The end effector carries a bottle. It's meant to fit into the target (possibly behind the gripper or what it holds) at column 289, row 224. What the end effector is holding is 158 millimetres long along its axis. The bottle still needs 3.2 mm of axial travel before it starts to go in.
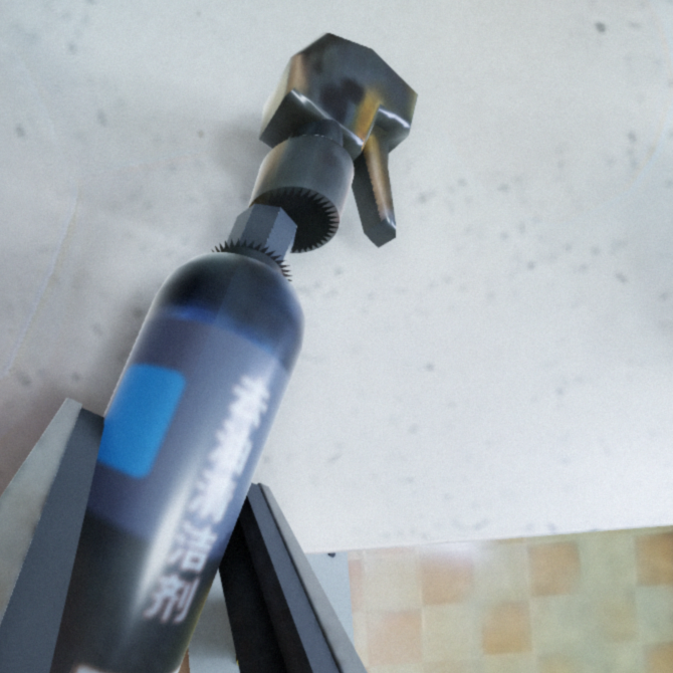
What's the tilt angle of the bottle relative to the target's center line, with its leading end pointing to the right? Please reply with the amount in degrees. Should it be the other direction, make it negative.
5
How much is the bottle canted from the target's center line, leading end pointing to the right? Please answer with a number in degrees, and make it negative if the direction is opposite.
5
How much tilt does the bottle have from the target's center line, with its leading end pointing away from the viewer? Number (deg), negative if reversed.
4
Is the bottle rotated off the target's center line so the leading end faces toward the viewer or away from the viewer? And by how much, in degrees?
4° away
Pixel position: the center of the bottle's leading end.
(265, 230)
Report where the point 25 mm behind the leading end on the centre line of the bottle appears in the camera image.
(238, 297)
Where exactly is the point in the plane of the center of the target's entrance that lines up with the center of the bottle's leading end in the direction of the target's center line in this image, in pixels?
(268, 221)
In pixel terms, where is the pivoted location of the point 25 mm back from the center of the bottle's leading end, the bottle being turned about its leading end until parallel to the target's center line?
(243, 302)
